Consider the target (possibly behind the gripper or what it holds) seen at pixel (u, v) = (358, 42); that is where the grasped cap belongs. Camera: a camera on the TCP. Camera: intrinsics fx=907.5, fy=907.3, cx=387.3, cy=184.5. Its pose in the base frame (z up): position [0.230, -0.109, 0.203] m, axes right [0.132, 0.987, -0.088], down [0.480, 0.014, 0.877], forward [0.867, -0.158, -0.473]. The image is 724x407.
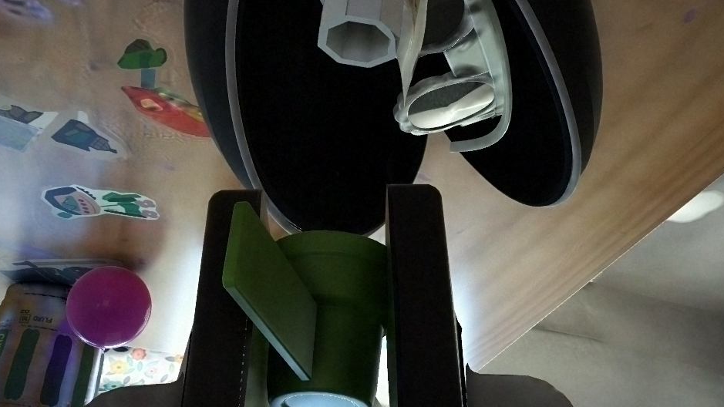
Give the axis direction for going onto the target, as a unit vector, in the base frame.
[0.00, 0.00, -1.00]
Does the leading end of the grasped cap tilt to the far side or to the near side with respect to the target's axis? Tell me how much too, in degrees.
4° to the far side
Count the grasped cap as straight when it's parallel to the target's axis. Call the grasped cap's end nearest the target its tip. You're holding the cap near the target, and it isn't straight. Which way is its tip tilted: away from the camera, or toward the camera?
away
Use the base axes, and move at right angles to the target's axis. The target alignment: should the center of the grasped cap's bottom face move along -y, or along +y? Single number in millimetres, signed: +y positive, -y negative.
0
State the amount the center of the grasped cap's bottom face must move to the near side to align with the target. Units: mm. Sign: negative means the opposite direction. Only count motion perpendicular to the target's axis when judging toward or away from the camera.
3
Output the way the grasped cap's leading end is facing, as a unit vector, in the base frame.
[0.06, -0.04, -1.00]
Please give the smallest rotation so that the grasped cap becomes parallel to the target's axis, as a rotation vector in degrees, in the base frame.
[2, 3, 0]
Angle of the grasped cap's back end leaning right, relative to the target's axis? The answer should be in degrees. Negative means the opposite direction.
2
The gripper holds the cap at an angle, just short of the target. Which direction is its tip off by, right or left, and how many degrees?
Left, 2 degrees
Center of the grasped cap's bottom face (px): [332, 260]
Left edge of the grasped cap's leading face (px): [263, 253]
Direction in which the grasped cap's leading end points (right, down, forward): [0.05, -0.85, 0.53]
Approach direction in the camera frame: [0.09, -0.88, 0.47]
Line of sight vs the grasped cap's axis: 63°
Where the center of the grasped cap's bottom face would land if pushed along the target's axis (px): [358, 56]
